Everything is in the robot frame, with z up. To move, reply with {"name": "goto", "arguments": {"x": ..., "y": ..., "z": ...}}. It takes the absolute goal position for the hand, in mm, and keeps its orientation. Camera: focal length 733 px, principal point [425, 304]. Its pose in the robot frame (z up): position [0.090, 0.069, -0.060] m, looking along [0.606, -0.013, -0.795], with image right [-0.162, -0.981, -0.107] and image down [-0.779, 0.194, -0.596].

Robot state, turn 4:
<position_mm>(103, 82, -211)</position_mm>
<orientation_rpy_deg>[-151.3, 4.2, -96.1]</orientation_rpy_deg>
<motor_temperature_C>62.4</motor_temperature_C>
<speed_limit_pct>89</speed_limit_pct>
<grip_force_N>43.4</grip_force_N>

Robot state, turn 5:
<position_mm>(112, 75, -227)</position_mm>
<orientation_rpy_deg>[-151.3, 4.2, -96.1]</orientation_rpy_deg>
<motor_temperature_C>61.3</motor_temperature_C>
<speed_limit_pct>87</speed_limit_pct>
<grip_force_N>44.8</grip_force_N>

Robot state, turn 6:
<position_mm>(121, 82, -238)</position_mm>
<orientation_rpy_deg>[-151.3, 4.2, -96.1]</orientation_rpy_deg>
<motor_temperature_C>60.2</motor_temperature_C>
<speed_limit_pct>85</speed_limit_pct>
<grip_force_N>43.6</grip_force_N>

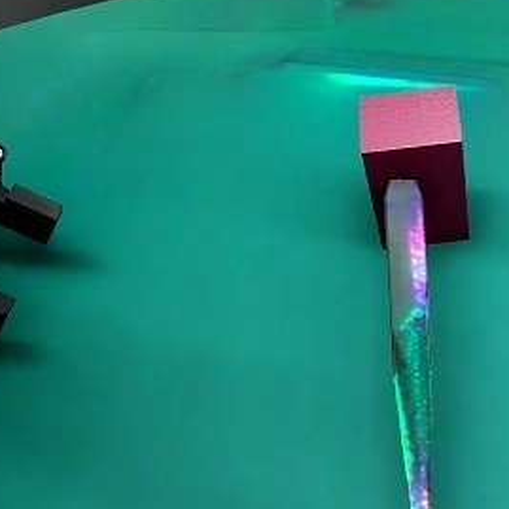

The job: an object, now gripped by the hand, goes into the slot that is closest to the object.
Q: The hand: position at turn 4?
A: (103, 82, -211)
